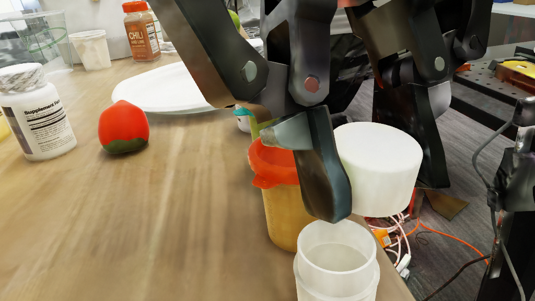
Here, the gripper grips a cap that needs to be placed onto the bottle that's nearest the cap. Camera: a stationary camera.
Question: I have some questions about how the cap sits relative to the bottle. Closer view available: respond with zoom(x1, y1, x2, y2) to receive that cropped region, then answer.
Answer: zoom(270, 80, 480, 290)
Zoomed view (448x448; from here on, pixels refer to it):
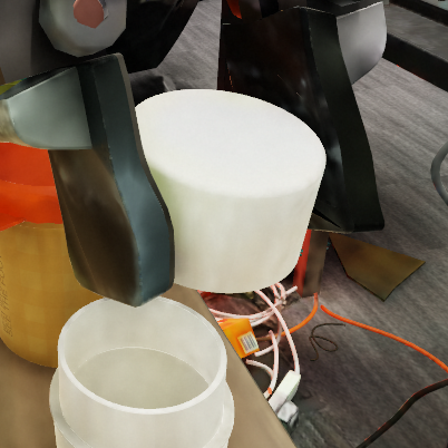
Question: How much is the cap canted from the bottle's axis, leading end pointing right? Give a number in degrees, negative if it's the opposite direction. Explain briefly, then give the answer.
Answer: Leading end at (202, 227)
20 mm back along its center line: (223, 132)
If it were straight, that would be at (207, 127)
The difference has a component of 15.6 px right
At about 6.35 px/mm, that's 15.6 / 6.35 = 2.5 mm
Its rear end leans asin(2.5 / 20) = 7° that way, so its leading end points left
Final answer: -7
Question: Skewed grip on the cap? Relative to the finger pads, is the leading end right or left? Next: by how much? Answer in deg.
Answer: left, 1°
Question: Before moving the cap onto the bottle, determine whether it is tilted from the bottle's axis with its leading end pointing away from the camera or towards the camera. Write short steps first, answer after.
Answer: Leading end at (202, 227)
20 mm back along its center line: (223, 132)
If it were straight, that would be at (207, 127)
The difference has a component of 3.4 px towards the camera
At about 2.78 px/mm, that's 3.4 / 2.78 = 1.2 mm
Its rear end leans asin(1.2 / 20) = 3° that way, so its leading end points away from the camera
Final answer: away
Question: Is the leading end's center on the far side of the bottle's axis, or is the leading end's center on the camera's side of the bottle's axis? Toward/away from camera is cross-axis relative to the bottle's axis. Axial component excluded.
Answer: far side
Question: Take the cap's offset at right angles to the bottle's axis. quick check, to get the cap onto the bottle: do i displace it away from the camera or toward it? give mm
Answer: toward the camera, 12.8 mm
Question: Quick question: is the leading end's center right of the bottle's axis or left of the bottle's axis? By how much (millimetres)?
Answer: right, 10.0 mm
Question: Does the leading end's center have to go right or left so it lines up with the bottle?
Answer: left
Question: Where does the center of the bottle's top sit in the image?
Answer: (140, 347)
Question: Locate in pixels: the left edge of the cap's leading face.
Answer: (108, 213)
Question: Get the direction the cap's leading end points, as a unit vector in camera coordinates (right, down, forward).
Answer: [-0.02, 0.83, 0.55]
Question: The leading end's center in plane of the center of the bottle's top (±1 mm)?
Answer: no
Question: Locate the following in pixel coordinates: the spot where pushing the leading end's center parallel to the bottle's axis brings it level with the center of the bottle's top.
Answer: (197, 304)
